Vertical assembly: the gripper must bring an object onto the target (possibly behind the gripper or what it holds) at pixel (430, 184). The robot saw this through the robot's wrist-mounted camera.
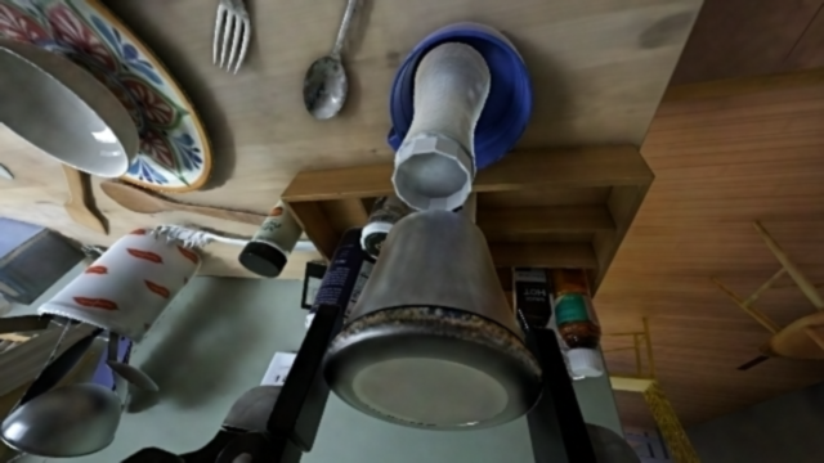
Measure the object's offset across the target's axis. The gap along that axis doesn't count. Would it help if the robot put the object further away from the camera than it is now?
No
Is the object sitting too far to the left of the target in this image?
No
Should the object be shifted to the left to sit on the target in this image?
Yes
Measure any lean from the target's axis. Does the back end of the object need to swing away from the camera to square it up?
Yes
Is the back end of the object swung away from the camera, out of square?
No
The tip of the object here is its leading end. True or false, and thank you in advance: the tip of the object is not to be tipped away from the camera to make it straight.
True
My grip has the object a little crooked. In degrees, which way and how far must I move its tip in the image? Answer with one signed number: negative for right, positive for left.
-4°
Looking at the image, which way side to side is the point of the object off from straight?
Left
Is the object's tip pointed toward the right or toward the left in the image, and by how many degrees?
Toward the left, 4°
